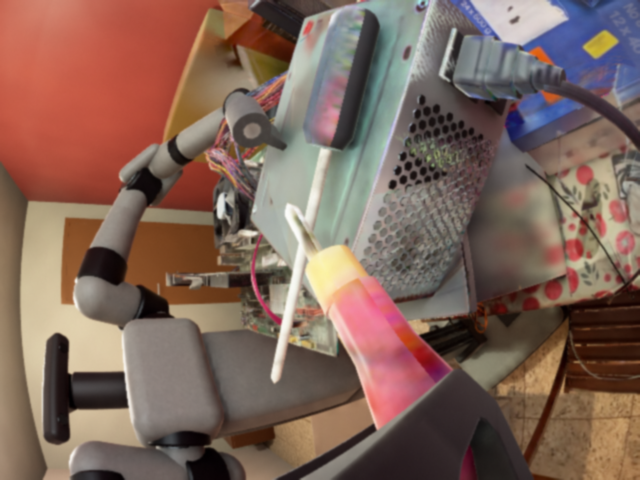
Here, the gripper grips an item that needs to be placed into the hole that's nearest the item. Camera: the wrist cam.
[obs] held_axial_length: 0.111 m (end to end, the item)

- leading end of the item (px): x=287, y=203
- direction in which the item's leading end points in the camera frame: [-0.42, -0.70, 0.58]
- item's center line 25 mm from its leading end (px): x=315, y=253
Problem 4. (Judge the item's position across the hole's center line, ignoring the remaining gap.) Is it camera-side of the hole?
Yes.
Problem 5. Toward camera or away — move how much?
6.4 mm away from the camera.
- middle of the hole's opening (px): x=252, y=130
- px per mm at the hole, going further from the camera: 1.6
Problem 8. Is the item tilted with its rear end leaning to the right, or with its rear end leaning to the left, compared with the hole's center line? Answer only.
right
